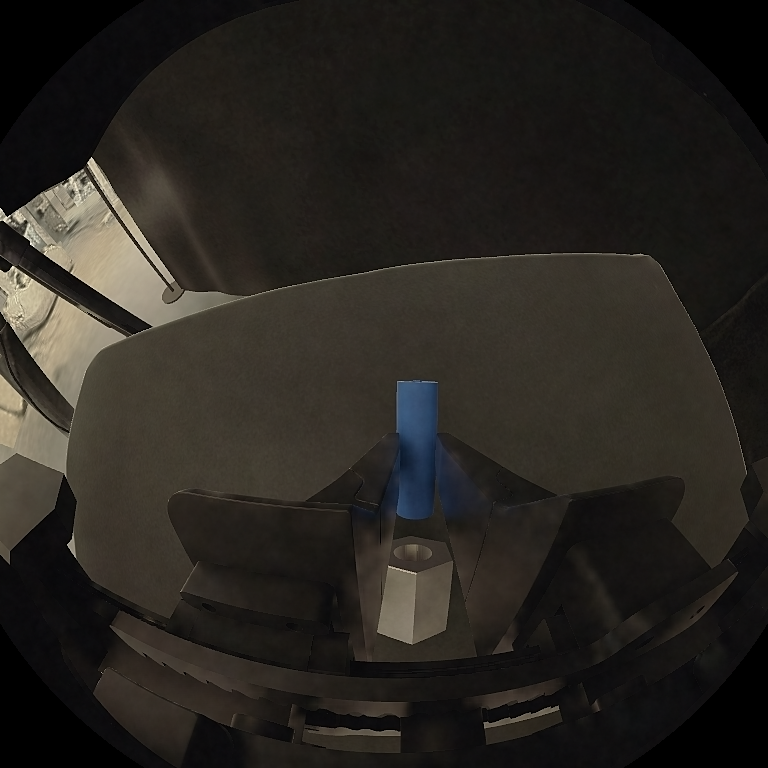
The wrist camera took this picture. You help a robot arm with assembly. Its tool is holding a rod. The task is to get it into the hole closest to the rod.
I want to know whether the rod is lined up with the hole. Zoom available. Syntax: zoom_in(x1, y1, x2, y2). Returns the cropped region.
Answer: zoom_in(270, 330, 570, 630)
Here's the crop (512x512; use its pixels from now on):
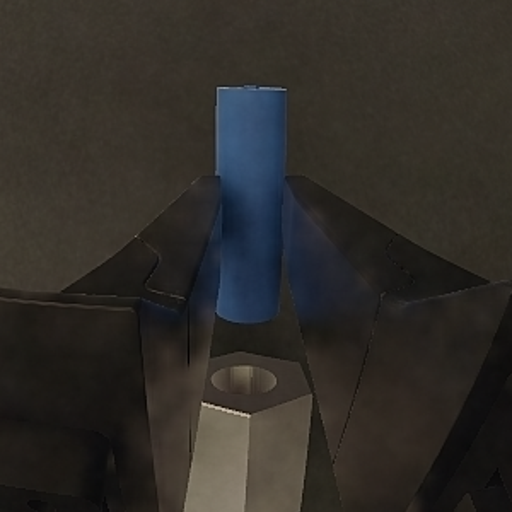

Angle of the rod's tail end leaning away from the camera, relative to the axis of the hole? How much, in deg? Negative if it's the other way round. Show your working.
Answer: If it were straight, the rod would be seen about 70° from end-on
It's seen about 63° from end-on
Its tail end leans 70 - 63 = 7° toward the camera, so its leading end points away from the camera
Final answer: -7

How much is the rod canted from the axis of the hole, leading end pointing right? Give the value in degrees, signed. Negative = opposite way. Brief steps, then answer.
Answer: Leading end at (247,313)
50 mm back along its center line: (252,90)
If it were straight, that would be at (250,90)
The difference has a component of 1.4 px right
At about 4.72 px/mm, that's 1.4 / 4.72 = 0.3 mm
Its tail end leans asin(0.3 / 50) = 0° that way
Final answer: 0

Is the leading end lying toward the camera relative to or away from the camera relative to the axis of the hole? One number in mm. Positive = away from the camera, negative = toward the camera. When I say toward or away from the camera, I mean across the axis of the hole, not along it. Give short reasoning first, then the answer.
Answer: Leading end at (247,313), hole at (244,379)
Gap along the axis ≈ 22.0 mm
Pushed straight in, it lands at (244,396)
Its miss has a component of 17.2 px toward the camera
Scale that way ≈ 1.87 px/mm
Offset = 17.2 / 1.87 = 9.2 mm
Final answer: -9.2
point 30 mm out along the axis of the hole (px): (247,269)
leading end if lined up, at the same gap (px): (247,300)
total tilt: 6 degrees
